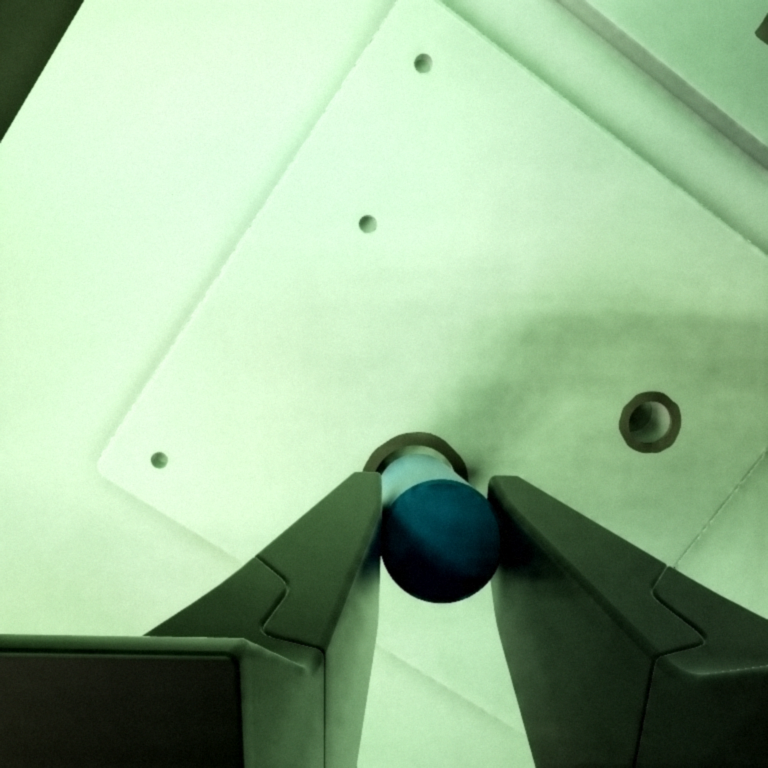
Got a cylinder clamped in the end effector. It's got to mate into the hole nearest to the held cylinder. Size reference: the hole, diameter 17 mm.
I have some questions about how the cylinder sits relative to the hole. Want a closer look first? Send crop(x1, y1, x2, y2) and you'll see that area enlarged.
crop(220, 368, 620, 768)
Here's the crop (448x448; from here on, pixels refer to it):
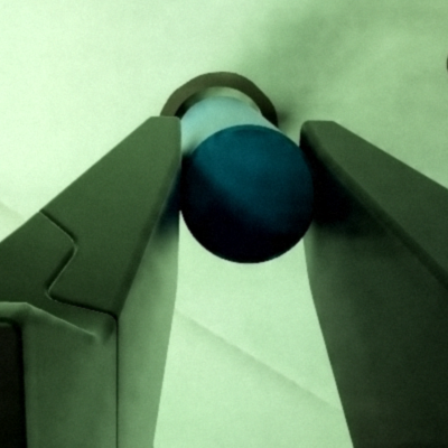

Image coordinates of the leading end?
[221, 141]

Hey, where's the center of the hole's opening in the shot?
[217, 132]

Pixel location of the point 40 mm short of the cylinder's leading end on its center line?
[241, 179]

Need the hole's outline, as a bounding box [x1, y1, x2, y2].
[170, 86, 265, 177]

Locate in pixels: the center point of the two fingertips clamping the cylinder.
[228, 157]

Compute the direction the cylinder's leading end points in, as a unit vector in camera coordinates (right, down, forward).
[-0.02, 0.03, 1.00]

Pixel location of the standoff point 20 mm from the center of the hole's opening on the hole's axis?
[228, 174]

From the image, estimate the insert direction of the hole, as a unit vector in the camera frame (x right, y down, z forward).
[-0.05, -0.19, 0.98]

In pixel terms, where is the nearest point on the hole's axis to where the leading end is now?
[219, 140]

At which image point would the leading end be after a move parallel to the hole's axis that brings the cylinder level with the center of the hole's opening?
[219, 133]

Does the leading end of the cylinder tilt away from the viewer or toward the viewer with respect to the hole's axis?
away

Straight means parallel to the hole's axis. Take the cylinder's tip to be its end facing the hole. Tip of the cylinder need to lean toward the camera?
Yes
